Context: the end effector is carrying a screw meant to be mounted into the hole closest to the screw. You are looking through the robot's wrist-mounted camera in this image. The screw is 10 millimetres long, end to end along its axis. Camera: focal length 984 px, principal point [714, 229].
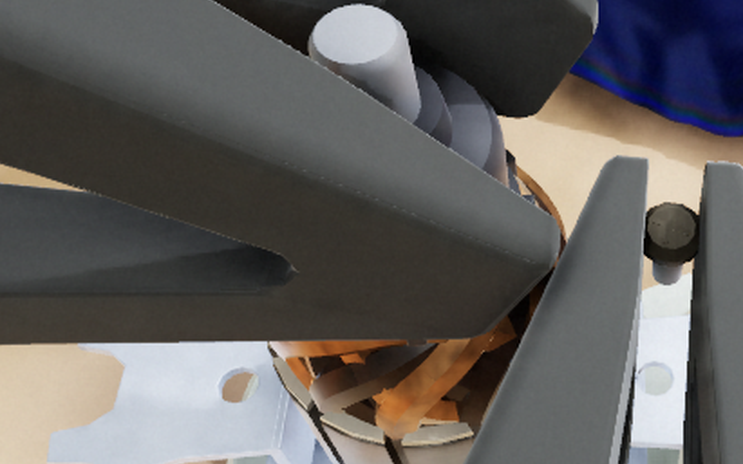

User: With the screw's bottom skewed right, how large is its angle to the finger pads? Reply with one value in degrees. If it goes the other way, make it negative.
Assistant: 0
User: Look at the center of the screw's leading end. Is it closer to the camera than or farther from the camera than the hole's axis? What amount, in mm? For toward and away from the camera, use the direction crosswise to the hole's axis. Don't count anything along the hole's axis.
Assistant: Closer, 2 mm
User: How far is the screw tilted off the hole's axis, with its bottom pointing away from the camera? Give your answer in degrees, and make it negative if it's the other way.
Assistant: 7
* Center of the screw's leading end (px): [666, 273]
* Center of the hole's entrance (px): [654, 378]
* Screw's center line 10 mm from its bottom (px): [671, 226]
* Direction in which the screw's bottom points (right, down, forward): [-0.08, 0.43, 0.90]
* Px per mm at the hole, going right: 8.7
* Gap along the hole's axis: 27 mm
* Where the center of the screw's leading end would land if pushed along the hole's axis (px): [649, 391]
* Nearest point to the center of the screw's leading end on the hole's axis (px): [672, 258]
